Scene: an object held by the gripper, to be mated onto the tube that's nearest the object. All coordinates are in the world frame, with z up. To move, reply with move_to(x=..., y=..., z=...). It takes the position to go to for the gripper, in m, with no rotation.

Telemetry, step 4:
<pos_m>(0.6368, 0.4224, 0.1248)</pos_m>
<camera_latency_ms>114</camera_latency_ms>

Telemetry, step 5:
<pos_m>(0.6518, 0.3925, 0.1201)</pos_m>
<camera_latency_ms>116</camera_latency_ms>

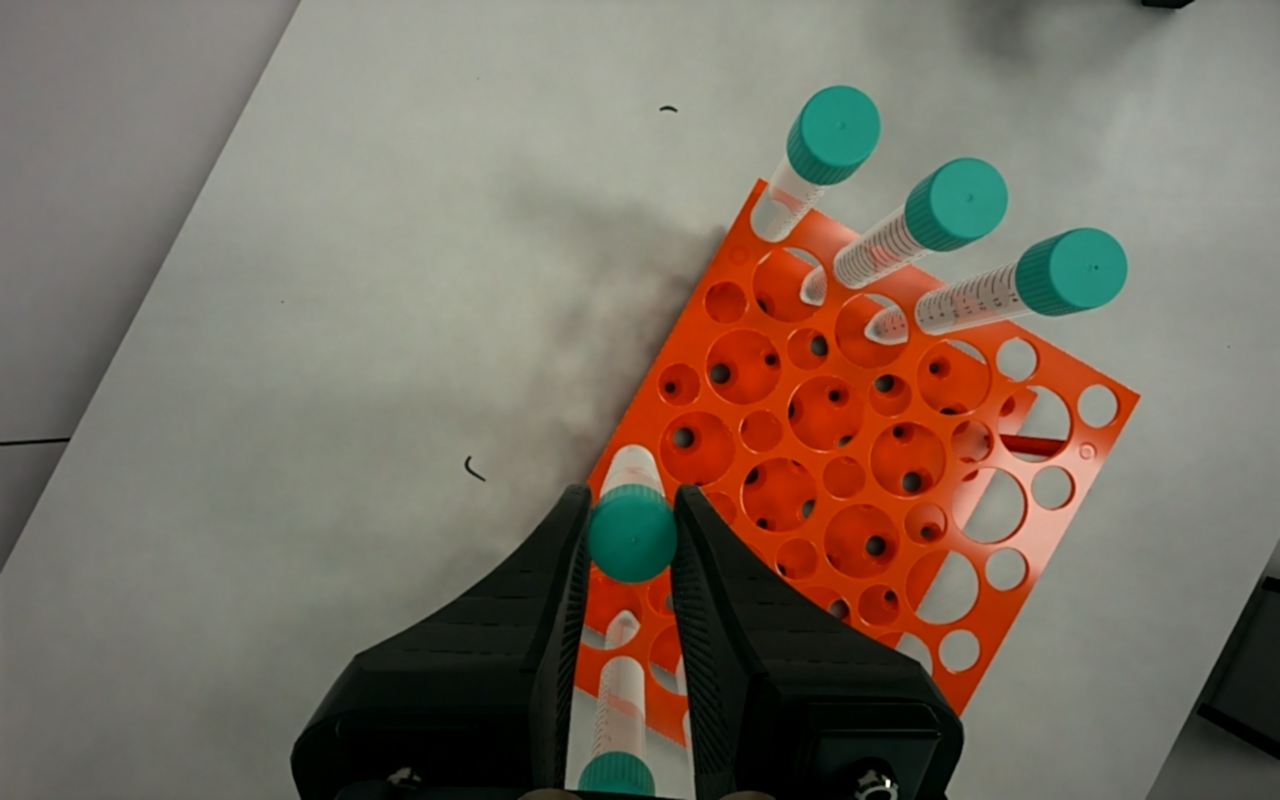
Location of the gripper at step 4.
(0.6368, 0.4224, 0.1248)
